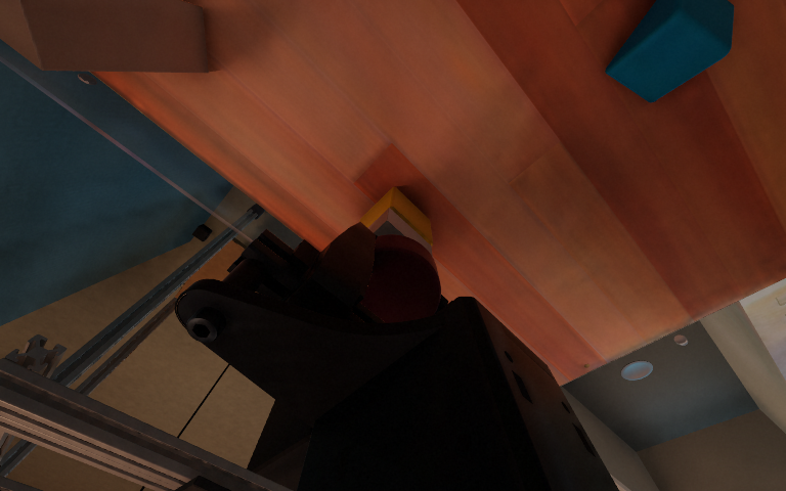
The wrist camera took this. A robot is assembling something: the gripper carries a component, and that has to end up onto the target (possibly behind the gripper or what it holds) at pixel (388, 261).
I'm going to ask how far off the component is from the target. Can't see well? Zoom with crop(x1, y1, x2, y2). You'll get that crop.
crop(290, 150, 480, 340)
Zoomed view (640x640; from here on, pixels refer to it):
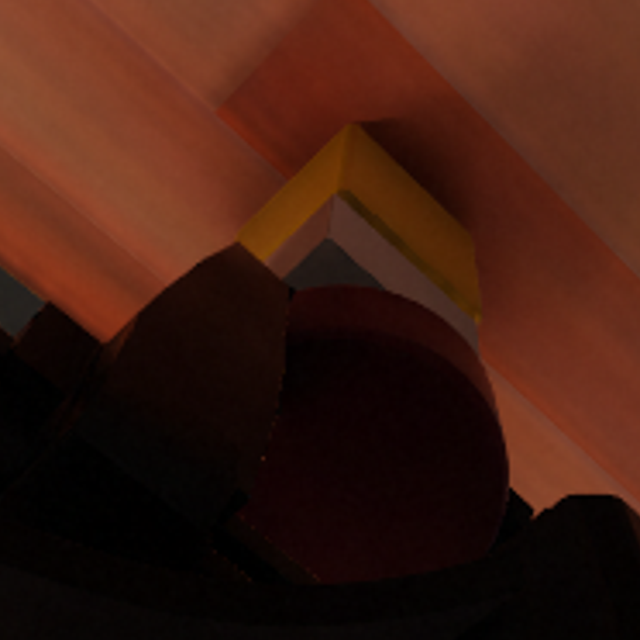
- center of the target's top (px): (331, 374)
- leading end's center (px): (339, 431)
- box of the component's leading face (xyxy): [180, 281, 493, 565]
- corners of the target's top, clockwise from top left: (179, 373), (327, 233), (486, 376), (335, 497)
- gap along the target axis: 8.3 mm
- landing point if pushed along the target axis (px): (342, 395)
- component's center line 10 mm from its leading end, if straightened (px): (334, 479)
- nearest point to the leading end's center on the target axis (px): (327, 409)

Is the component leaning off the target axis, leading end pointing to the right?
no

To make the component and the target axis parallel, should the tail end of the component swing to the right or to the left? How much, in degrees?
left, 5.0°

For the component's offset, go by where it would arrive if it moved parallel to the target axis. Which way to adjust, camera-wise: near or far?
Near.

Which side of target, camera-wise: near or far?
Far.

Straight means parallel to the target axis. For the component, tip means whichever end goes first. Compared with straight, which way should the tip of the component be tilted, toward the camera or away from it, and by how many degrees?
Toward the camera, 8.9°

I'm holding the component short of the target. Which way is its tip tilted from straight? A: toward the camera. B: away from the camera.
B
